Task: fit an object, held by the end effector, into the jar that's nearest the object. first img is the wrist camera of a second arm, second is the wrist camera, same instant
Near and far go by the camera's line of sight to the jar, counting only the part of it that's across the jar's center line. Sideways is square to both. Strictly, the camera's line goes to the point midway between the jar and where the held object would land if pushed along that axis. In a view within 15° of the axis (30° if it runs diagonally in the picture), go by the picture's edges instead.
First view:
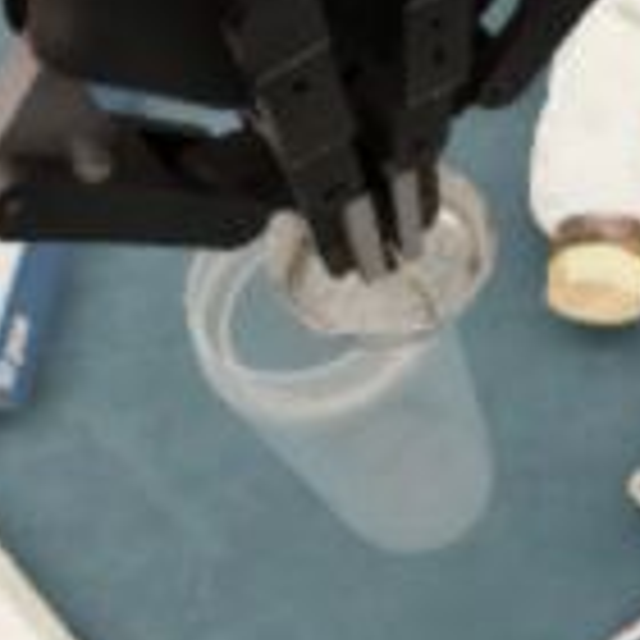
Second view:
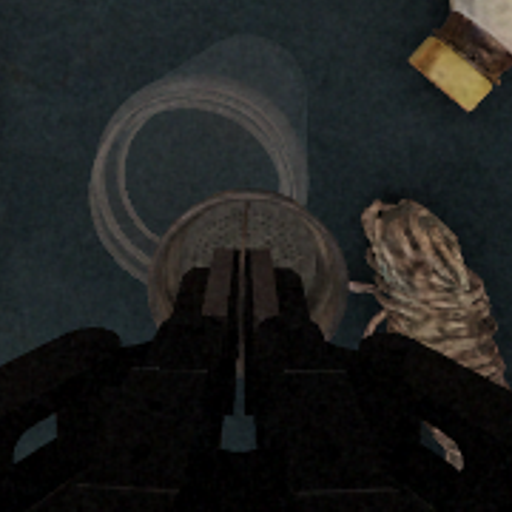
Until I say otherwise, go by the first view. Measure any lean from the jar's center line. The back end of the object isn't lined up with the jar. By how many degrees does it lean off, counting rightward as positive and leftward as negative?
+5°
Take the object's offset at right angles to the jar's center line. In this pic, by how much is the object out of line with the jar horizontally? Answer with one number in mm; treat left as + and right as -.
-20 mm
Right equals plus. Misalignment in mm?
20 mm
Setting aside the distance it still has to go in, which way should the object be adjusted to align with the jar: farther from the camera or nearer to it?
Farther
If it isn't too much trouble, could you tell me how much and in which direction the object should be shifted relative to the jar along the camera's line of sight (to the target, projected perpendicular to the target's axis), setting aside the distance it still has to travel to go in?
13 mm away from the camera
